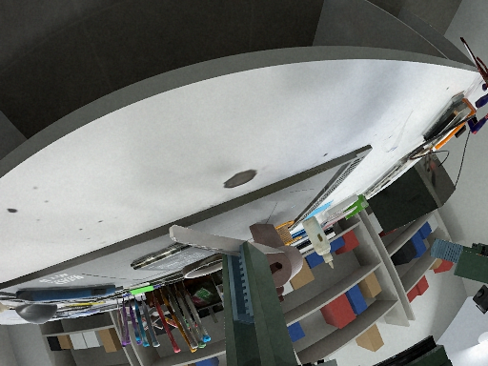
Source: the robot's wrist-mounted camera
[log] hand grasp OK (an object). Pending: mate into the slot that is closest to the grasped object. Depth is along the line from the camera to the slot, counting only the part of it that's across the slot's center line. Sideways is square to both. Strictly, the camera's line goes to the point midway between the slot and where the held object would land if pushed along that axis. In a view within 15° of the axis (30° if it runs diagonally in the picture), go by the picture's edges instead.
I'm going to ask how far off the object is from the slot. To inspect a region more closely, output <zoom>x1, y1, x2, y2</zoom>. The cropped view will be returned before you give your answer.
<zoom>220, 200, 320, 300</zoom>
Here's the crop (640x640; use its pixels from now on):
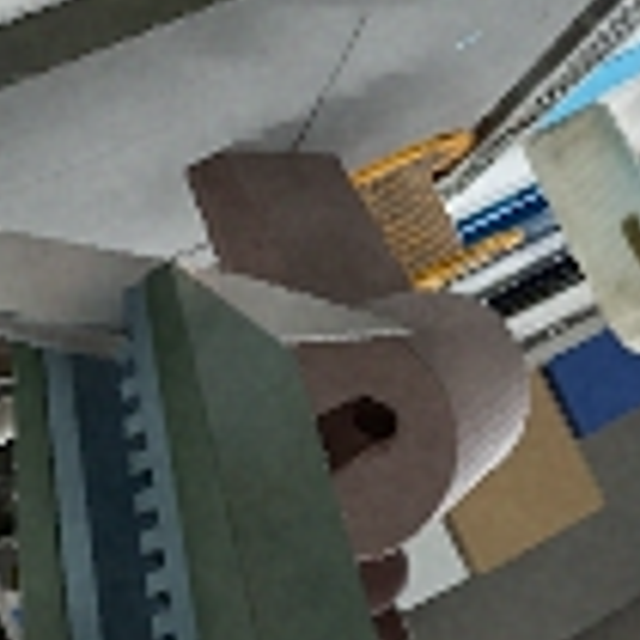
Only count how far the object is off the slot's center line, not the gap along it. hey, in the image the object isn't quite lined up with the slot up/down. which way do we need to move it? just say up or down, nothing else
down
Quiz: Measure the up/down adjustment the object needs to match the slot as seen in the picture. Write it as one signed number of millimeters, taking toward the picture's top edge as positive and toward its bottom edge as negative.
-11.4 mm
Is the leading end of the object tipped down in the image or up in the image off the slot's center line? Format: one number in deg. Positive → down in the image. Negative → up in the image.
+10
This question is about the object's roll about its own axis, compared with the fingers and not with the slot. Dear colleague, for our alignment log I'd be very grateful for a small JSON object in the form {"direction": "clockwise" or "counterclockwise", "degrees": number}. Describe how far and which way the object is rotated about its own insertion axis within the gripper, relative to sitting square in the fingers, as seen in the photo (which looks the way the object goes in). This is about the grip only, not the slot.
{"direction": "clockwise", "degrees": 5}
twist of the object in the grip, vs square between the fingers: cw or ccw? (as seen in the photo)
cw
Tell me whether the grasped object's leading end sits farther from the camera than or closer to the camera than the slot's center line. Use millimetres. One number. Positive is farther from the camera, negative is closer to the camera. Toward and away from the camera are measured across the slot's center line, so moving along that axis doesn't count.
-11.2
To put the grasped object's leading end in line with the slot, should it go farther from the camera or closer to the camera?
Farther
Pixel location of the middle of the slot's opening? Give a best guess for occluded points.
(333,442)
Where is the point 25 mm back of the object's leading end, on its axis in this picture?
(294,340)
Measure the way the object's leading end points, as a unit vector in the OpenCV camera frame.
[0.45, 0.36, 0.81]
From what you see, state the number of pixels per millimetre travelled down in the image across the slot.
6.3
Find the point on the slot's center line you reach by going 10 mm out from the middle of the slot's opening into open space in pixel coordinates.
(310,454)
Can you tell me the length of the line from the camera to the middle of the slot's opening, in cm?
21.5 cm
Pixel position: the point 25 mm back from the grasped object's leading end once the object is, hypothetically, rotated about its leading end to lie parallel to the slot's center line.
(293,375)
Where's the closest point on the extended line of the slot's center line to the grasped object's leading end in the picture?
(324,447)
